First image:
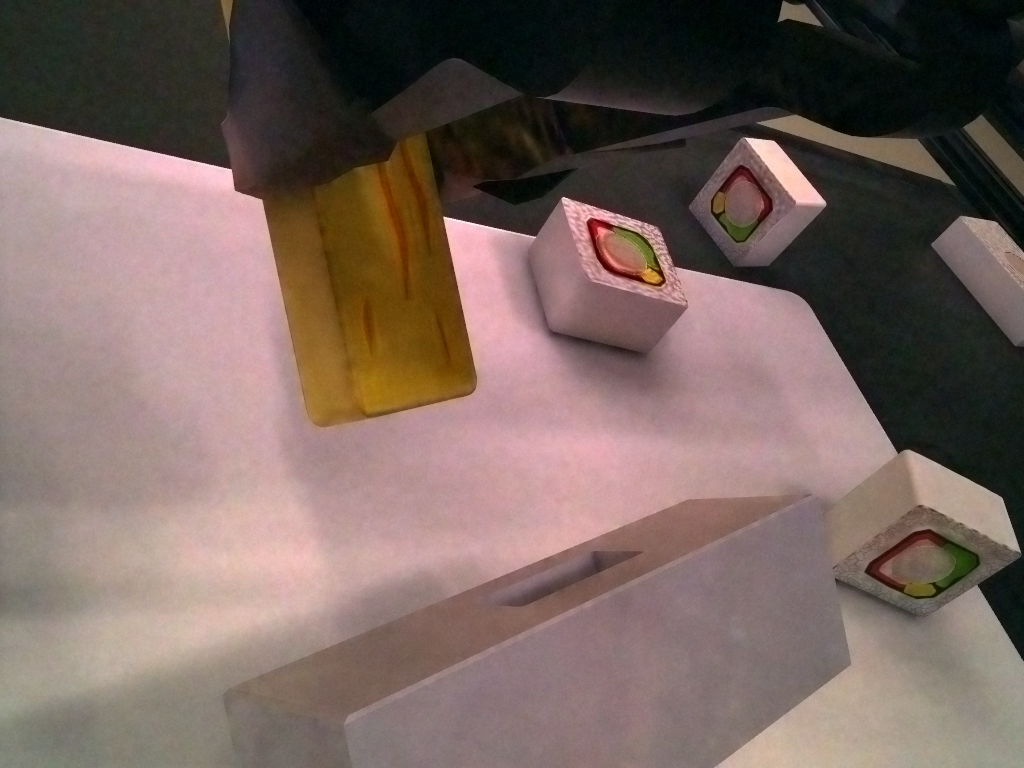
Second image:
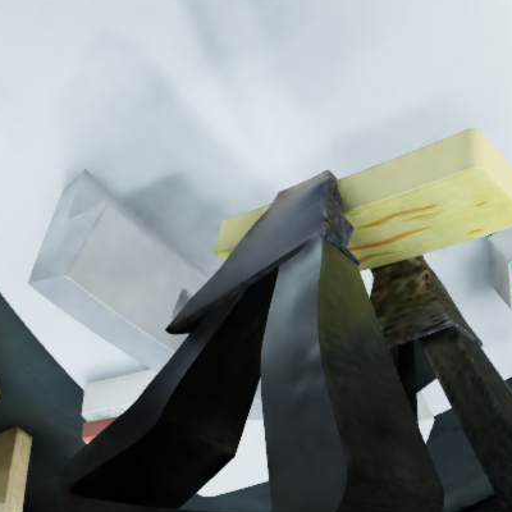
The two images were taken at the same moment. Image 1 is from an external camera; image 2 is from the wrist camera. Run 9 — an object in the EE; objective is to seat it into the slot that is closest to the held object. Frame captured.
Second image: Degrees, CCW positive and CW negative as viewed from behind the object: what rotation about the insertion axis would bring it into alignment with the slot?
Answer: -10°
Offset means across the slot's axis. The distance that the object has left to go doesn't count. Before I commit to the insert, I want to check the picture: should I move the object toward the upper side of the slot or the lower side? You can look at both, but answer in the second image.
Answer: Move it toward the lower side in the picture.
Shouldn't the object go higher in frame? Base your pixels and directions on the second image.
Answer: No
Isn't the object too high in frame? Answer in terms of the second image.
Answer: Yes
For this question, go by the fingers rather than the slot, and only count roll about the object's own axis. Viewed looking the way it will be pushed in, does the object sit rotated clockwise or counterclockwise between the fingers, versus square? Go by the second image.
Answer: counterclockwise
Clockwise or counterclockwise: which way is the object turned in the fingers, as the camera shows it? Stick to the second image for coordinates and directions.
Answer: counterclockwise
